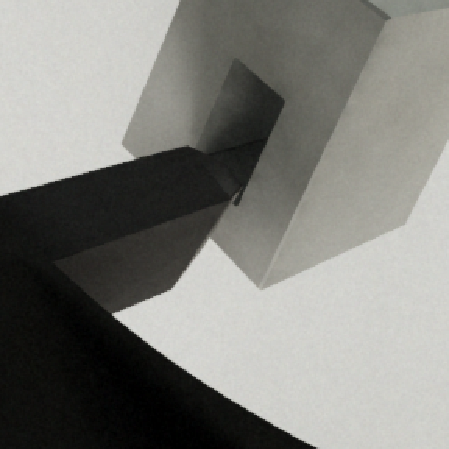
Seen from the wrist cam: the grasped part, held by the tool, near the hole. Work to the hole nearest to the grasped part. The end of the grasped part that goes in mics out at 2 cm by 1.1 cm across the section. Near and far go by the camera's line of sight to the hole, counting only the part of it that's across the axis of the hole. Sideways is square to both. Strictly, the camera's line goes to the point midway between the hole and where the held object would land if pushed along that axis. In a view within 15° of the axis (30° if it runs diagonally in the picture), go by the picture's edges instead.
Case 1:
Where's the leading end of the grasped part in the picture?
(213, 205)
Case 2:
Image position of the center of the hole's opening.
(235, 131)
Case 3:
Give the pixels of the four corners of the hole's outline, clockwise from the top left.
(235, 56), (285, 100), (236, 207), (189, 160)
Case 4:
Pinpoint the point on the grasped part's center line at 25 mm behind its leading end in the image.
(95, 246)
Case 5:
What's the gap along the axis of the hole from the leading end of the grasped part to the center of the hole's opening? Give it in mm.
6 mm
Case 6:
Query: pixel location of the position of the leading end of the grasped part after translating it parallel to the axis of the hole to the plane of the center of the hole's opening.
(238, 196)
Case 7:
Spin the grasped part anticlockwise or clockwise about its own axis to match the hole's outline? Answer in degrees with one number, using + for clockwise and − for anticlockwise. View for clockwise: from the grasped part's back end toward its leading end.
-8
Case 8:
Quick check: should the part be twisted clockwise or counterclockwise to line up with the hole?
counterclockwise
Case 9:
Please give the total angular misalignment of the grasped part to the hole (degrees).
1 degree
